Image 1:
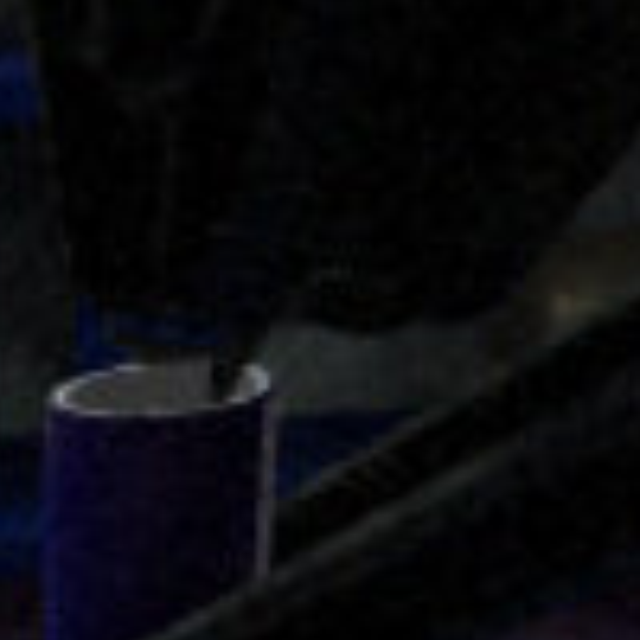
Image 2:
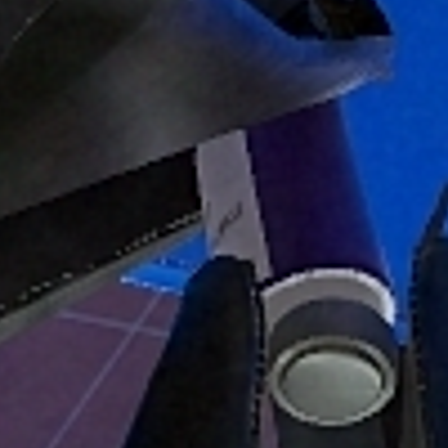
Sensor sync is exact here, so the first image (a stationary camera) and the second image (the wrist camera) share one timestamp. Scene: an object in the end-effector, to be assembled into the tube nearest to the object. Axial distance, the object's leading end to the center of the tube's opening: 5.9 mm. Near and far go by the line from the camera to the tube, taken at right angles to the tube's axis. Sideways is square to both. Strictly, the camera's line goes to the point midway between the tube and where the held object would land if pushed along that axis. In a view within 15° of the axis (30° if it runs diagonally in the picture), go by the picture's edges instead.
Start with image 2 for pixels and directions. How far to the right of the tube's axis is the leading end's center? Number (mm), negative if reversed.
1.1
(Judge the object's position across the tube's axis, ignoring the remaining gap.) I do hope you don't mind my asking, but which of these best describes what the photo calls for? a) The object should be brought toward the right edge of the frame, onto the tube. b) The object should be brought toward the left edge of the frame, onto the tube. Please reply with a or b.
b
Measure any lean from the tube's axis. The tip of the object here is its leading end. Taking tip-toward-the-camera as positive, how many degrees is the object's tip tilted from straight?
-5 degrees
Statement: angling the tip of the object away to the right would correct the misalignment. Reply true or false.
false
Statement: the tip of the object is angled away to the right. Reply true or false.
true
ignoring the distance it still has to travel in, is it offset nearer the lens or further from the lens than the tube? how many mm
nearer the lens, 6.2 mm
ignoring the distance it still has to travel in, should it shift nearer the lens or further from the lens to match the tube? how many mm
further from the lens, 6.2 mm
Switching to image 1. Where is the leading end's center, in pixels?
(223, 317)
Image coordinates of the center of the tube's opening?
(159, 390)
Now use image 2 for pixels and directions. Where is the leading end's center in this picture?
(332, 341)
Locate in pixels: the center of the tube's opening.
(312, 327)
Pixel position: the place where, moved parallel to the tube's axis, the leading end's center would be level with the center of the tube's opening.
(317, 267)
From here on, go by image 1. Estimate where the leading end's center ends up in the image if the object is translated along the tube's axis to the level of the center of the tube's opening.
(218, 409)
